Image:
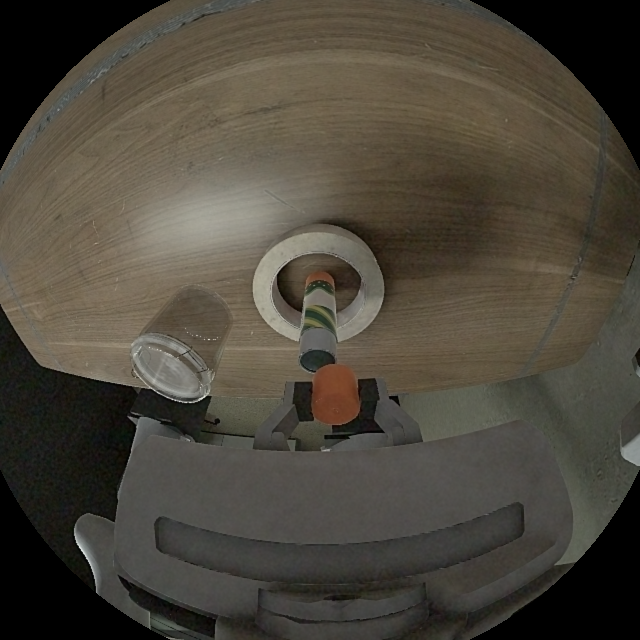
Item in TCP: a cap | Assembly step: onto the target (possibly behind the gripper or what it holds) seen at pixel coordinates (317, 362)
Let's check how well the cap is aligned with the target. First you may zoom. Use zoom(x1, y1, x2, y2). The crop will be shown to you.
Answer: zoom(300, 310, 410, 420)
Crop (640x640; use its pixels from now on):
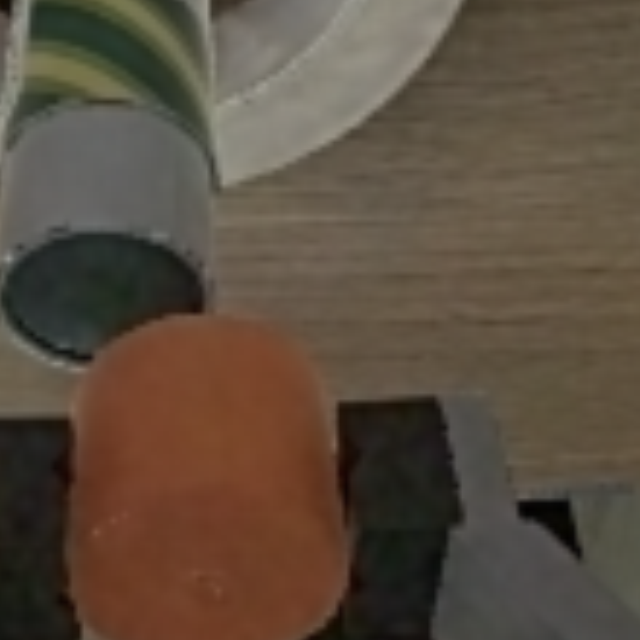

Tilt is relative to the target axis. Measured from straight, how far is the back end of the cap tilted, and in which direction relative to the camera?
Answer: 11.5°, toward the camera

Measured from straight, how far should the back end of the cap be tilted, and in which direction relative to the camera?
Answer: 11.5°, away from the camera

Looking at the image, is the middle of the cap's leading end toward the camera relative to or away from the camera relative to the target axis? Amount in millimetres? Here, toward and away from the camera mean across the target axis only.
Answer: away, 4.8 mm

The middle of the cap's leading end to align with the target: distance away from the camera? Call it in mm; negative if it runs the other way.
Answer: -4.8

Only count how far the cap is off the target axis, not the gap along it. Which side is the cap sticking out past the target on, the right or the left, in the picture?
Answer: right
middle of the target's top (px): (103, 304)
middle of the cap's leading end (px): (199, 413)
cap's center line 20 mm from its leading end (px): (205, 553)
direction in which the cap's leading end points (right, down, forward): [0.02, -0.45, 0.89]
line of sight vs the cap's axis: 41.4°
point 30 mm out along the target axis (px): (95, 541)
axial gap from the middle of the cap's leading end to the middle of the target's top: 11.2 mm
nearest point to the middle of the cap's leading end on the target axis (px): (100, 385)
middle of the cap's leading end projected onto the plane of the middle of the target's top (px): (197, 332)
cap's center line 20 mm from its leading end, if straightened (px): (203, 577)
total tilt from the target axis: 11.5°
